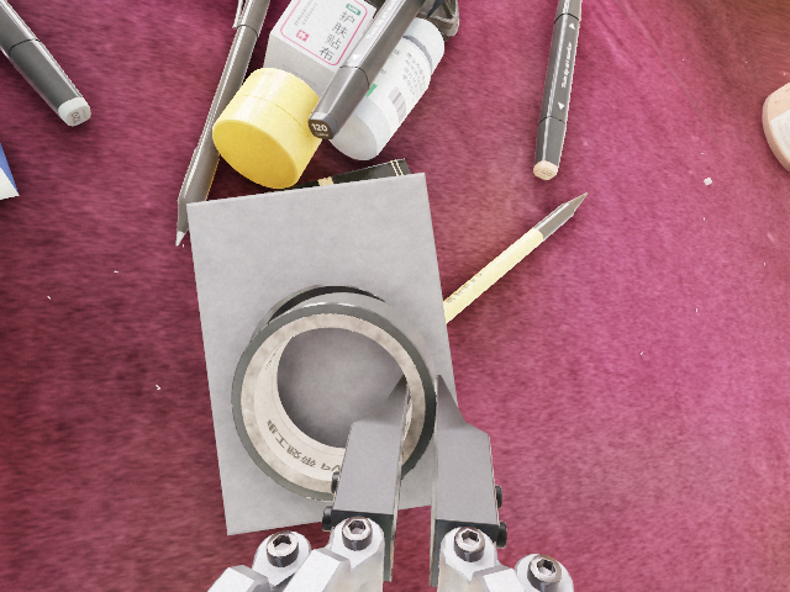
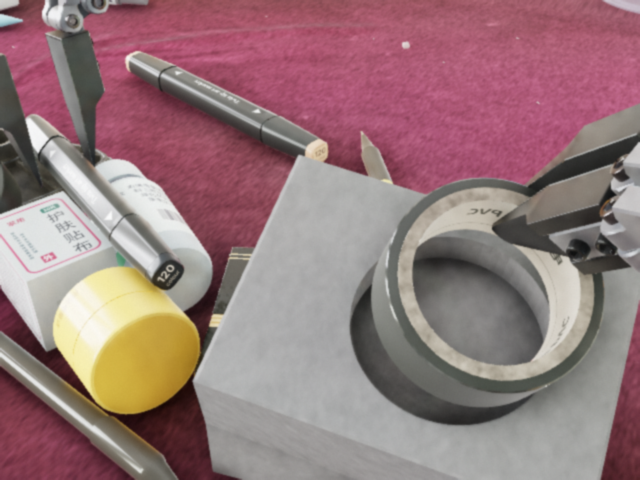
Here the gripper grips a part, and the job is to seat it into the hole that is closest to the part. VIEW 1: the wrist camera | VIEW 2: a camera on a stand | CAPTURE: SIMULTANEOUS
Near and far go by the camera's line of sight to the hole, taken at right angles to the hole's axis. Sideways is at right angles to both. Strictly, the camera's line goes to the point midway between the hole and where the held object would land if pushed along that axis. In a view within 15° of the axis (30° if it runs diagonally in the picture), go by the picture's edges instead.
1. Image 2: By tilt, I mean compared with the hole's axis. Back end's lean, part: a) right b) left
a
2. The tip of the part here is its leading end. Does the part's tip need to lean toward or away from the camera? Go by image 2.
It needs to lean toward the camera.
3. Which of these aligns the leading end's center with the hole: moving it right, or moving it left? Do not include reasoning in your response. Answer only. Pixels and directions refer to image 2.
left
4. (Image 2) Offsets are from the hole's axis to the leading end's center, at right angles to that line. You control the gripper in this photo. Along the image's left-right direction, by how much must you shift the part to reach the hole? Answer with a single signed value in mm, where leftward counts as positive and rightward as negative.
+3.4 mm
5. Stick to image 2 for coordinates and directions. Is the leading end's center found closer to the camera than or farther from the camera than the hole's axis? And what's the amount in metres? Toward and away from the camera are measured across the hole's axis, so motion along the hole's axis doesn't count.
farther, 0.0045 m
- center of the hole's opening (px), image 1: (332, 370)
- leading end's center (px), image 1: (345, 382)
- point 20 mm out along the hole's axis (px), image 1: (325, 377)
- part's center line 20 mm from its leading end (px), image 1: (333, 403)
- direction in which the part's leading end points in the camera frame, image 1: [0.07, -0.13, 0.99]
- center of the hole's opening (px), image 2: (452, 325)
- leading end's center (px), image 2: (473, 303)
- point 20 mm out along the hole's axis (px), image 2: (462, 294)
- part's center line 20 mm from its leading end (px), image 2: (495, 282)
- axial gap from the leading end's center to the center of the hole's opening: 0.0083 m
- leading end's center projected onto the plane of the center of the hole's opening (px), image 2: (468, 316)
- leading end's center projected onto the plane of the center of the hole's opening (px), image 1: (346, 379)
